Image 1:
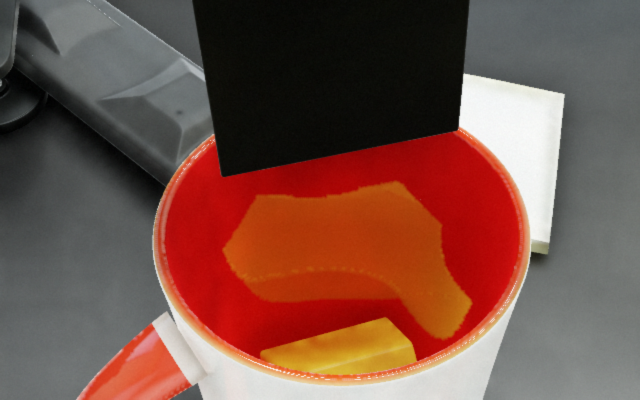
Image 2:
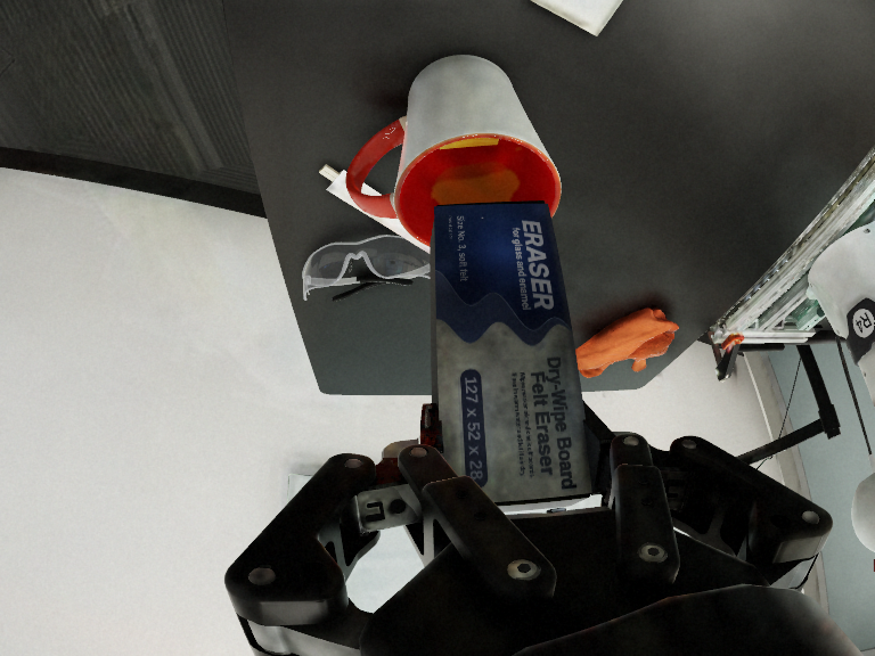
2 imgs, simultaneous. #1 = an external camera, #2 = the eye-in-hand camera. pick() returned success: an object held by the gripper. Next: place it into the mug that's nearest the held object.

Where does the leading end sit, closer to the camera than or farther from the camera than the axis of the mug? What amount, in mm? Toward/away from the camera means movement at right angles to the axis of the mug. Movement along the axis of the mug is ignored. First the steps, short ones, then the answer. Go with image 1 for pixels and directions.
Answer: Image 1: leading end at (326, 110), mug at (341, 223)
Image 2: leading end at (485, 222), mug at (478, 202)
Let g be the gap along the axis, d the offset away from image 1's camera, and s the offset to the right in image 1
s ≈ -3.0 mm
In image 1 it looks 25.7 mm out along the axis: 0.64 g + 0.77 d + 0.01 s = 25.7
In image 2 it looks 9.7 mm out along the axis: 0.69 g - 0.67 d + 0.27 s = 9.7
Solving: g = 26.4 mm, d = 11.5 mm
So: 11.5 mm farther
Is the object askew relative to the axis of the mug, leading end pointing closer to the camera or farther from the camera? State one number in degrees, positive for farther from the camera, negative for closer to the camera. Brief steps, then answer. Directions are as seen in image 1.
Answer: If it were straight, the object would be seen about 45° from end-on
It's seen about 44° from end-on
Its rear end leans 45 - 44 = 1° closer to the camera, so its leading end points farther from the camera
So: 1
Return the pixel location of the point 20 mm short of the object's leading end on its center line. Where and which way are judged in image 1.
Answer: (325, 45)
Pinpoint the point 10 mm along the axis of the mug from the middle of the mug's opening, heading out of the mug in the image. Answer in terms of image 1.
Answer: (340, 195)
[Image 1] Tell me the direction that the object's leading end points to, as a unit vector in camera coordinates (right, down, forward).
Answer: [0.01, 0.63, 0.77]
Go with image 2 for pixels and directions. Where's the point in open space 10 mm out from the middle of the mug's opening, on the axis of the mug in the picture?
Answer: (481, 215)
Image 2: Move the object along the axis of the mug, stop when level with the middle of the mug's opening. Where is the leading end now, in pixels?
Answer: (479, 185)
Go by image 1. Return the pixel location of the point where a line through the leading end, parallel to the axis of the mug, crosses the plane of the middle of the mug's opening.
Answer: (327, 187)
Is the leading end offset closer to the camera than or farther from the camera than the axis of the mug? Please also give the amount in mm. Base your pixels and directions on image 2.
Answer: 11.8 mm closer
